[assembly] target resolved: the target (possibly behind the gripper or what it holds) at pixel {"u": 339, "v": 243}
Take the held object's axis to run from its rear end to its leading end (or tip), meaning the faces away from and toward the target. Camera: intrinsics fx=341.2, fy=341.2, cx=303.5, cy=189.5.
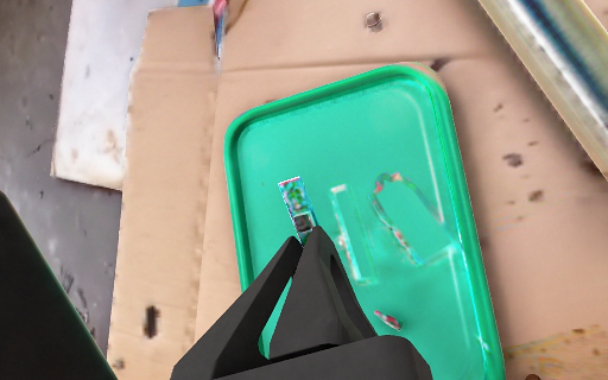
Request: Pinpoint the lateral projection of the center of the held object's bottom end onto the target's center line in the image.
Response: (314, 253)
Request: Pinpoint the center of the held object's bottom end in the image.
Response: (311, 234)
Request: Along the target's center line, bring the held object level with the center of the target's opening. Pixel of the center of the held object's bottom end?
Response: (337, 229)
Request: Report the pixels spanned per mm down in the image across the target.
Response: 1.7
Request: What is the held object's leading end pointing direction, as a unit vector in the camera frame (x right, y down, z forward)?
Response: [0.27, -0.22, 0.94]
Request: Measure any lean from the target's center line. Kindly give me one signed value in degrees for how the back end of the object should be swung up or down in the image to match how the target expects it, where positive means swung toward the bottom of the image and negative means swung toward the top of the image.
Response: -16°
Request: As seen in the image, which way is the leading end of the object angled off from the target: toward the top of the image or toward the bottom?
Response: top
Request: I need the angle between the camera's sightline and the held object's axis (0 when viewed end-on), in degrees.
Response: 25°
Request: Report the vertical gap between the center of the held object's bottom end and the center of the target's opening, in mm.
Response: 41 mm
